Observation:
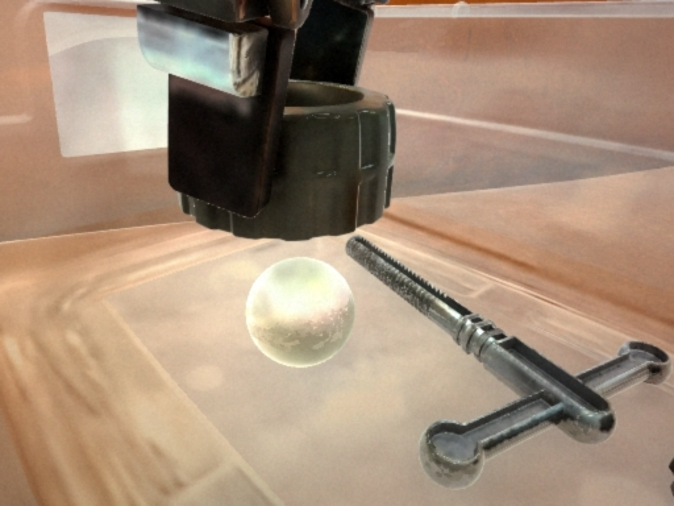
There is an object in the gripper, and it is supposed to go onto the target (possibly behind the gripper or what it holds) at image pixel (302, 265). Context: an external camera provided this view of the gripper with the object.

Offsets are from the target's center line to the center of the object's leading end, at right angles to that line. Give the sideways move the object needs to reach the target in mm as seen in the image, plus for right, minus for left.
+5.0 mm
